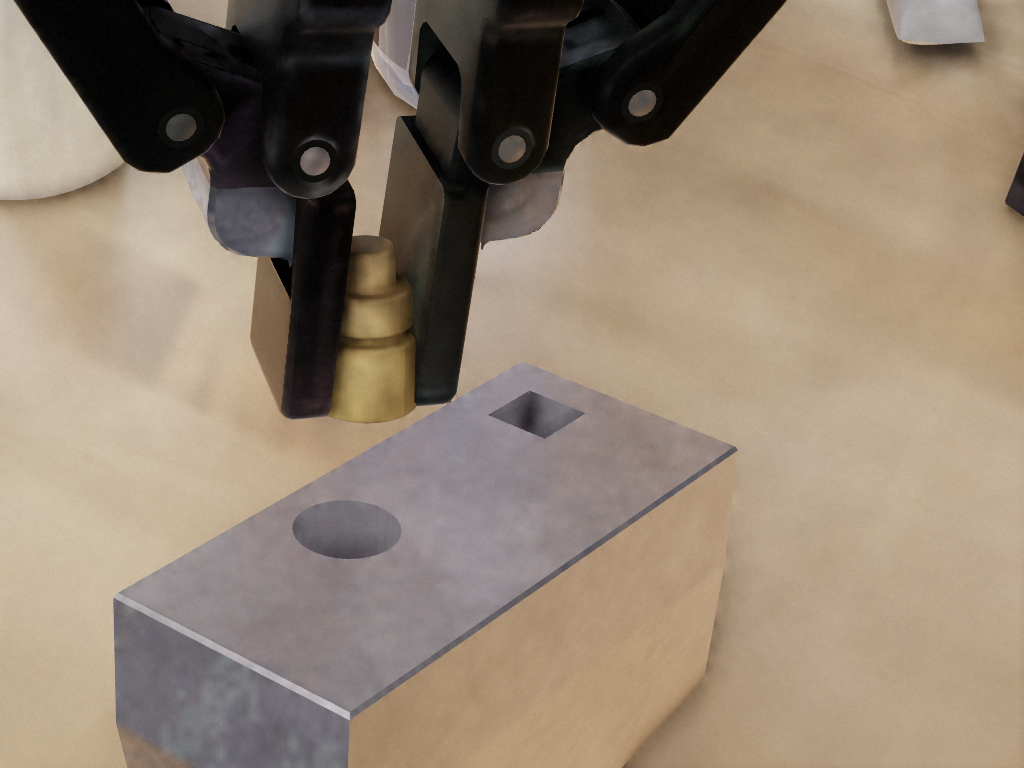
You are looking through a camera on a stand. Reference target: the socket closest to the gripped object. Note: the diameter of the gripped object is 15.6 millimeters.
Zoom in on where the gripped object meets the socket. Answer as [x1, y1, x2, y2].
[110, 190, 660, 740]
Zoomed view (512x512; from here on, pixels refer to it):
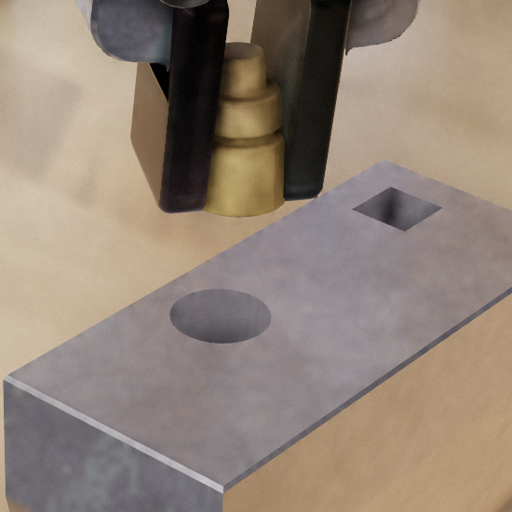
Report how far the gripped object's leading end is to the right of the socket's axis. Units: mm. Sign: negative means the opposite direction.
+2.0
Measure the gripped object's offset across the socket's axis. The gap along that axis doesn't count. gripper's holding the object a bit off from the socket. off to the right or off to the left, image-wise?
to the right
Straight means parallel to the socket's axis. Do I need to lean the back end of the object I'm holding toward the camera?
Yes.
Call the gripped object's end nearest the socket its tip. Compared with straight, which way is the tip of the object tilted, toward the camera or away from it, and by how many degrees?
Toward the camera, 5°
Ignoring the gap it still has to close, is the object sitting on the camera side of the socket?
No
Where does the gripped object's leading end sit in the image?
(237, 197)
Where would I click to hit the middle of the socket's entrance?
(220, 315)
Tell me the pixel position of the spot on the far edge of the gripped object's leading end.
(238, 177)
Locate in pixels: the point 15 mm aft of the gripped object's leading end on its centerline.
(238, 107)
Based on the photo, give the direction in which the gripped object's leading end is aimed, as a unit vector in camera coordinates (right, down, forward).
[-0.04, 0.92, 0.40]
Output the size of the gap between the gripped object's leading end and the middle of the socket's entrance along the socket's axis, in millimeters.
20.4
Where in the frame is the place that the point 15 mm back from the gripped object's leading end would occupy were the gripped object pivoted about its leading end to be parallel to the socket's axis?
(240, 110)
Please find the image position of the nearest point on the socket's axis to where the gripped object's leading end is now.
(224, 202)
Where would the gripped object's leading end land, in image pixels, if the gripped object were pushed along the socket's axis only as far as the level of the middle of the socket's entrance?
(233, 310)
